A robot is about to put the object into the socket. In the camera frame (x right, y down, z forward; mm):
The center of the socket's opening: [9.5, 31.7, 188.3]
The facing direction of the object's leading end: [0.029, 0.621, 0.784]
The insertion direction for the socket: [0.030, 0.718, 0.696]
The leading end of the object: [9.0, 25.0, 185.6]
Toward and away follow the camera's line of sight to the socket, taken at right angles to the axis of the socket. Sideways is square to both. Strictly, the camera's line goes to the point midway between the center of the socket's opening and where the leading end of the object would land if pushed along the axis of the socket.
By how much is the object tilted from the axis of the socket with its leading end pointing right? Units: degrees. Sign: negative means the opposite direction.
0

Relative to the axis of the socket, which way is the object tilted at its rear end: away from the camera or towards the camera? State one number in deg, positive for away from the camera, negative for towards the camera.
-8

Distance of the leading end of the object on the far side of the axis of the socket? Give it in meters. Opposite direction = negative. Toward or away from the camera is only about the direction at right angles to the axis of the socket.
0.0027
